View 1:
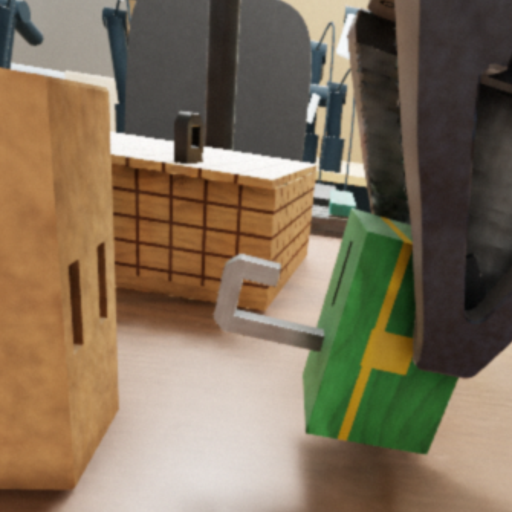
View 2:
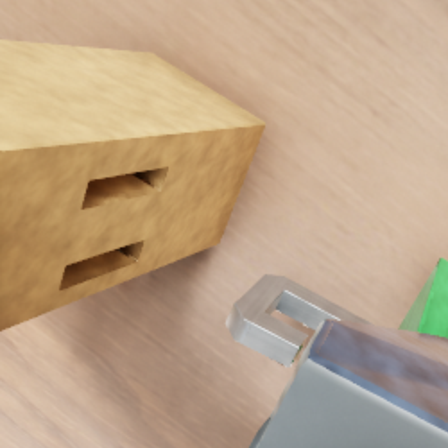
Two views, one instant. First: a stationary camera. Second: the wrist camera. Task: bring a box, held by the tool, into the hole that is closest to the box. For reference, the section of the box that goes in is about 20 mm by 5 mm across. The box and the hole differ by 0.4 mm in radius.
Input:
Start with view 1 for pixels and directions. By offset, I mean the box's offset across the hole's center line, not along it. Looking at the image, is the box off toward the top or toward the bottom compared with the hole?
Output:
It's off toward the top of the image.
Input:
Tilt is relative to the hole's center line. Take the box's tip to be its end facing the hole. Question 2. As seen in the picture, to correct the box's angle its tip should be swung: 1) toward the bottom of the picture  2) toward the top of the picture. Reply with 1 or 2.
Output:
1
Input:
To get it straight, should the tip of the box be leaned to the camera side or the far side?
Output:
Lean it 2° to the far side.
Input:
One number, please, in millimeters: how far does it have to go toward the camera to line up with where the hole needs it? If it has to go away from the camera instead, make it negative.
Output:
-6.0 mm
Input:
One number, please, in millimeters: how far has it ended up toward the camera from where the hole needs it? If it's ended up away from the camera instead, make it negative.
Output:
+6.0 mm
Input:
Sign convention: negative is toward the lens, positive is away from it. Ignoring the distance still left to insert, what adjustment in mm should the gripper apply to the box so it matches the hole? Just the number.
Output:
6.0
